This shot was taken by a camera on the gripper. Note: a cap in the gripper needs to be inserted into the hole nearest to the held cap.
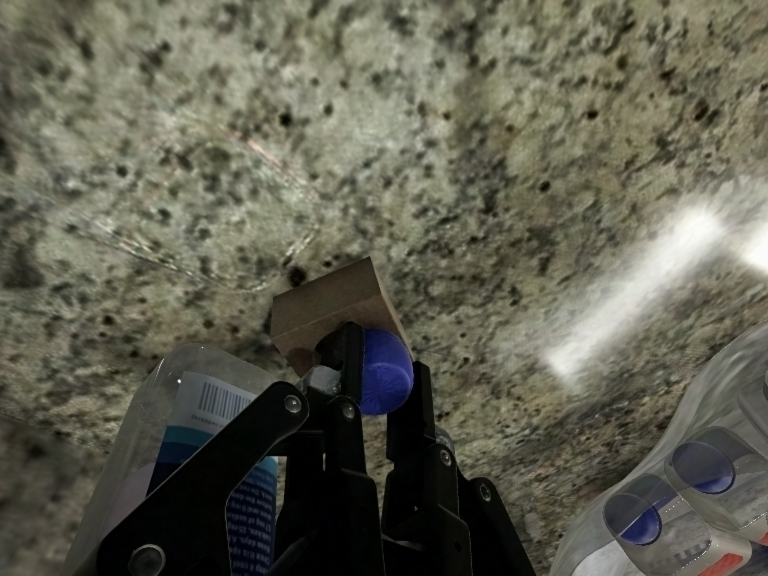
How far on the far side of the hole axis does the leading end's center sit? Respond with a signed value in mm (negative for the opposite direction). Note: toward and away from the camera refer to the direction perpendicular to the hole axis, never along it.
-0.1
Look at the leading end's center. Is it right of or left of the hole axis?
Right
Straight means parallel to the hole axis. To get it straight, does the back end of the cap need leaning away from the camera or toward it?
Away from the camera
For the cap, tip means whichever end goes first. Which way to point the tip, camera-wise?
Toward the camera.
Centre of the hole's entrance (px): (349, 355)
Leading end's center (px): (371, 356)
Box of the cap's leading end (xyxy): [337, 327, 405, 383]
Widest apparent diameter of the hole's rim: 74 px
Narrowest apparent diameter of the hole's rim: 54 px
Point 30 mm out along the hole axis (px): (358, 409)
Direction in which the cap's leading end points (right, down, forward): [-0.15, -0.42, 0.89]
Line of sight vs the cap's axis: 35 degrees
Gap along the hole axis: 3.2 mm
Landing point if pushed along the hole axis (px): (370, 351)
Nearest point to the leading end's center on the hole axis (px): (350, 360)
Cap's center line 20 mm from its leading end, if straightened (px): (379, 390)
